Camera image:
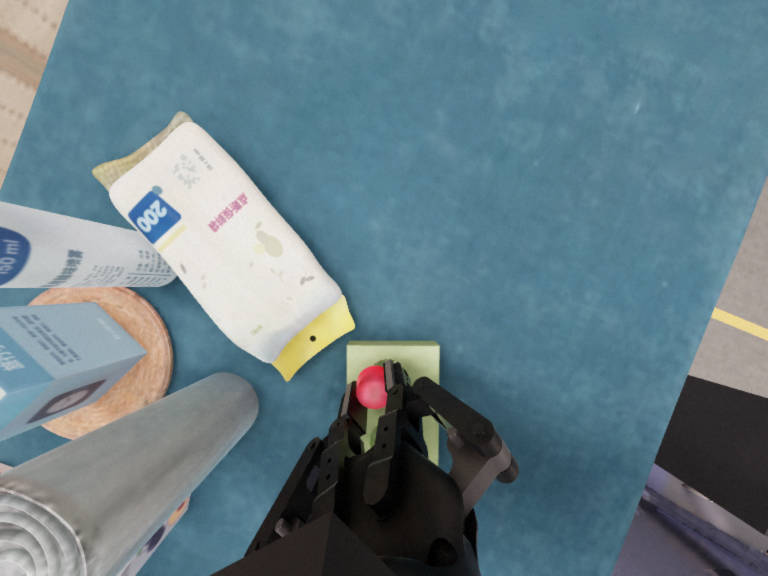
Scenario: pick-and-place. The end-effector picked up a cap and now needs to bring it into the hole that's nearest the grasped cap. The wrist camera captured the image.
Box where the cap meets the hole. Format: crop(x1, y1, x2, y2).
crop(320, 300, 420, 400)
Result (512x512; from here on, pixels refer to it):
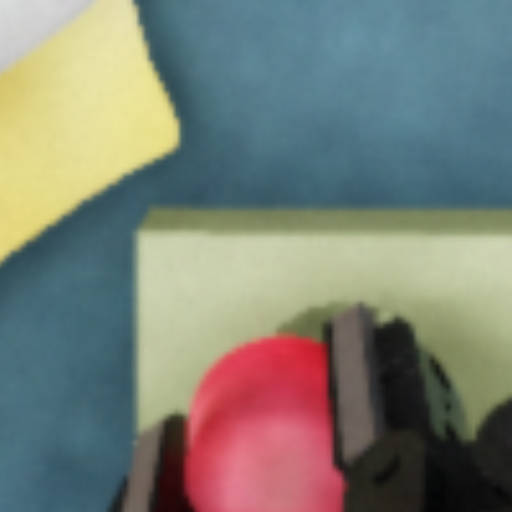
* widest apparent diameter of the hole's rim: 180 px
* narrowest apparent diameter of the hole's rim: 177 px
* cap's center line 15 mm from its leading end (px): [282, 481]
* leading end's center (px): [283, 417]
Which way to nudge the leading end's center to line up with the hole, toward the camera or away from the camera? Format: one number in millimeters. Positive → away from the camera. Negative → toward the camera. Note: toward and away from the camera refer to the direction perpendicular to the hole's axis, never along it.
3
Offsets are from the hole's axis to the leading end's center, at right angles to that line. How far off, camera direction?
3 mm too close to the camera.
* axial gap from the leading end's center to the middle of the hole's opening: 18 mm
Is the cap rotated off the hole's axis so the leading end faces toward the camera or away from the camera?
toward
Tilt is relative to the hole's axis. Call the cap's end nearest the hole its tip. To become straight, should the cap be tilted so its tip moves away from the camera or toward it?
It should be tilted so its tip moves away from the camera.
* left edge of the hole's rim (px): [253, 393]
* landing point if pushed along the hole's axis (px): [285, 375]
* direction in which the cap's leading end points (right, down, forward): [-0.03, -0.25, 0.97]
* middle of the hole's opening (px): [343, 392]
